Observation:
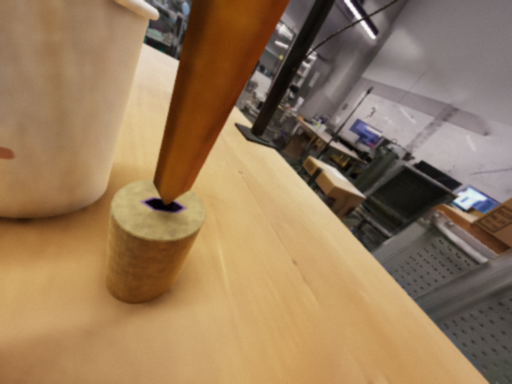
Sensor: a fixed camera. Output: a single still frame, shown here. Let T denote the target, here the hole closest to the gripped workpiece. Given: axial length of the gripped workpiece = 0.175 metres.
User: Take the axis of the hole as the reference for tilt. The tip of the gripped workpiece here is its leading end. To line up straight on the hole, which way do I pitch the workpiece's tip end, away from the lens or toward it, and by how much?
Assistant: Toward the lens, 19°

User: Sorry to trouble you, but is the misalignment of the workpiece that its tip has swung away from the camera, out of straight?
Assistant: Yes
